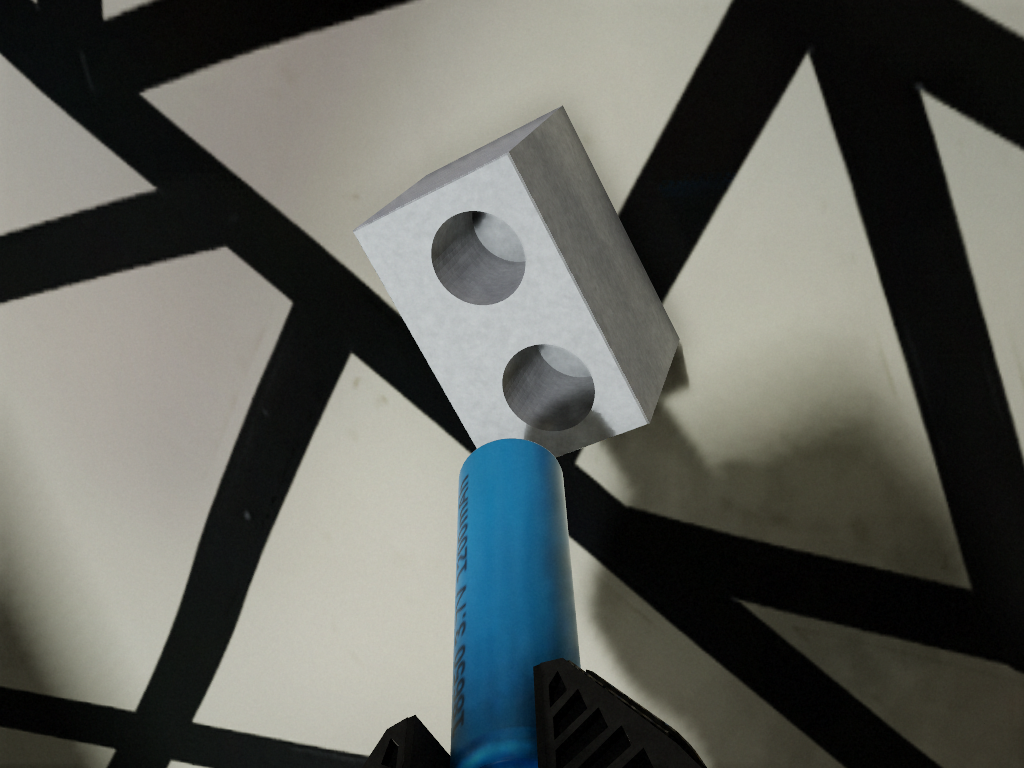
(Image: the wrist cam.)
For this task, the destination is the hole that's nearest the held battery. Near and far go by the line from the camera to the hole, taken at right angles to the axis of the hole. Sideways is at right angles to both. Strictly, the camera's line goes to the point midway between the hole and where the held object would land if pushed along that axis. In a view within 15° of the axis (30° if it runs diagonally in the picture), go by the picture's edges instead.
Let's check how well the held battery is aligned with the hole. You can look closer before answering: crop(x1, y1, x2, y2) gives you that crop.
crop(270, 160, 790, 680)
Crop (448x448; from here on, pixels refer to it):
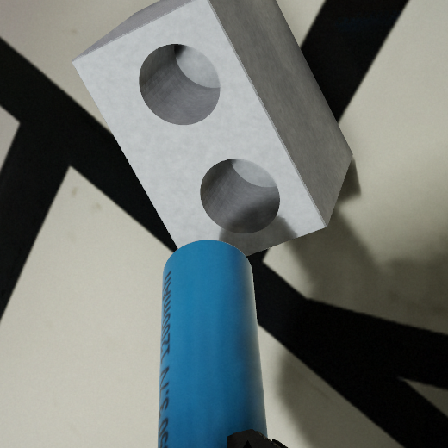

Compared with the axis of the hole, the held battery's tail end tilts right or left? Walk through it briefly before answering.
Leading end at [207, 274]
30 mm back along its center line: [210, 378]
If it were straight, that would be at [163, 355]
The difference has a component of 53.4 px right
At about 5.63 px/mm, that's 53.4 / 5.63 = 9.5 mm
Its tail end leans asin(9.5 / 30) = 18° that way, so its leading end points left
=> Right

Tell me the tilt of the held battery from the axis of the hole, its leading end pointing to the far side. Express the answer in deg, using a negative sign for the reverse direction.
-1

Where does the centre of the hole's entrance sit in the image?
[239, 196]

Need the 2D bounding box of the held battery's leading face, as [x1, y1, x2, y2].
[162, 238, 252, 308]

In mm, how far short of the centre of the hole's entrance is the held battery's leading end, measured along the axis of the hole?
35.5 mm

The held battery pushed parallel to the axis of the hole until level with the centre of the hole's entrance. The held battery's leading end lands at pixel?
[247, 202]

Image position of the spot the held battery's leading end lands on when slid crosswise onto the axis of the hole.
[198, 268]

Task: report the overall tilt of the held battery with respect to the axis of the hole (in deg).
18
